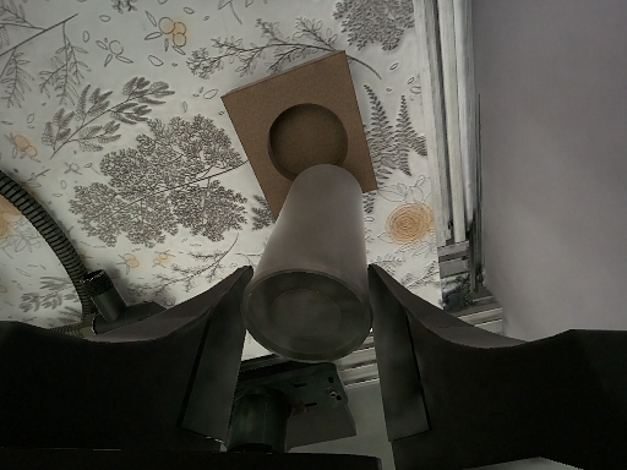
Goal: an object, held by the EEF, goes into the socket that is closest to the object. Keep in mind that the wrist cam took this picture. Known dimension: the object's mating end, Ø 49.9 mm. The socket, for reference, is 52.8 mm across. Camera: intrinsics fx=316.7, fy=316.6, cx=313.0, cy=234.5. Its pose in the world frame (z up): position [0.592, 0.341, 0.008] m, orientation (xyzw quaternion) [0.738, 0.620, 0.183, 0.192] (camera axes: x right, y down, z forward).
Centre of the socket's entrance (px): [307, 146]
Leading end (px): [325, 198]
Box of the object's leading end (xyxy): [290, 163, 362, 229]
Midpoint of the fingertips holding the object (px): [311, 263]
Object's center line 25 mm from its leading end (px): [323, 215]
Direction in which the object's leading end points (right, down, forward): [0.10, -0.51, 0.85]

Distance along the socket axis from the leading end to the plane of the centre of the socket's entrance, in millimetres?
Hard to tell at this size: about 0 to 20 mm. A closer look would help.
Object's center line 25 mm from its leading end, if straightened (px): [328, 215]
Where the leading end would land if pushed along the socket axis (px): [325, 194]

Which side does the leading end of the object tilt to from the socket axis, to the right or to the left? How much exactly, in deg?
8 degrees right

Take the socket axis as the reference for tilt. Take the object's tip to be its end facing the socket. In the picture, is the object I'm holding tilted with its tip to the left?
No

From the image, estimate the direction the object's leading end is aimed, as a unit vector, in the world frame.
[0.01, 0.14, -0.99]

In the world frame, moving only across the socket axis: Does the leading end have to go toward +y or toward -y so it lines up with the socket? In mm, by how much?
6.3 mm -y

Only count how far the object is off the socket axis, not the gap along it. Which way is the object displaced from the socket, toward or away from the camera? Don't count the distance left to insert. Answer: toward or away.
away

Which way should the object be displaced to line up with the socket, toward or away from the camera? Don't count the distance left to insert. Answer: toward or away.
toward

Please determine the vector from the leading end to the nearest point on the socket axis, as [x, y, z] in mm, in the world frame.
[-35.4, -6.3, 0.0]

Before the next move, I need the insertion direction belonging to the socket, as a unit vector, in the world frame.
[0.00, 0.00, -1.00]
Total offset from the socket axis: 36.0 mm
